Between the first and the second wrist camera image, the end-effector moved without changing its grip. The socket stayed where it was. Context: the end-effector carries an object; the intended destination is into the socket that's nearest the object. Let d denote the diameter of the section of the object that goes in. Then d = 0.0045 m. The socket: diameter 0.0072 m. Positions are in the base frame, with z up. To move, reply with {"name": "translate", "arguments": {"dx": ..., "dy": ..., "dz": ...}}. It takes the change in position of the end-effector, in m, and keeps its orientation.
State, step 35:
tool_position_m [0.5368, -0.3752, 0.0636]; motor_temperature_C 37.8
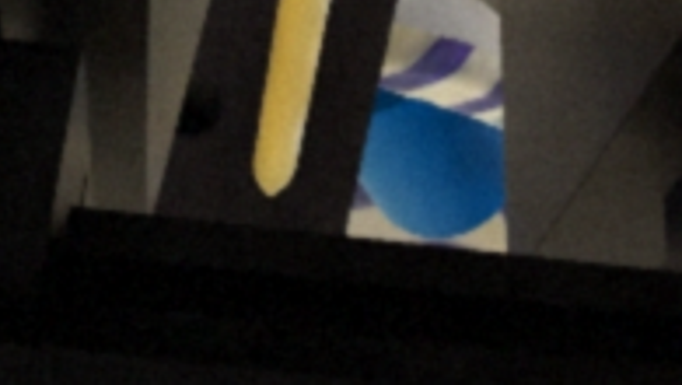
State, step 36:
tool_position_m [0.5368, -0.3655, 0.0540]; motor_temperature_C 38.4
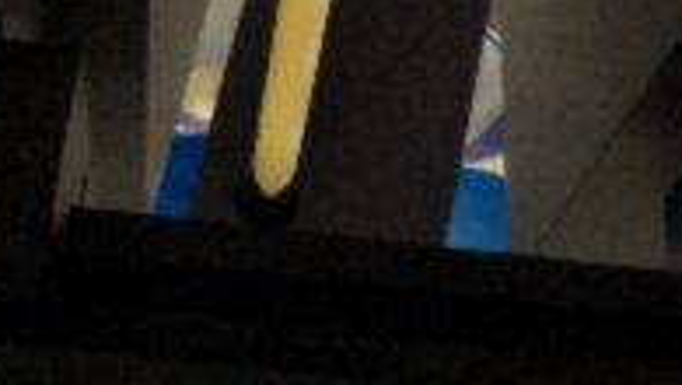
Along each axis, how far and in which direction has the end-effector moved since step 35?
[0.0000, 0.0097, -0.0096]
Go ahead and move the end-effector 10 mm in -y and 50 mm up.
{"name": "translate", "arguments": {"dx": 0.0000, "dy": -0.0100, "dz": 0.0500}}
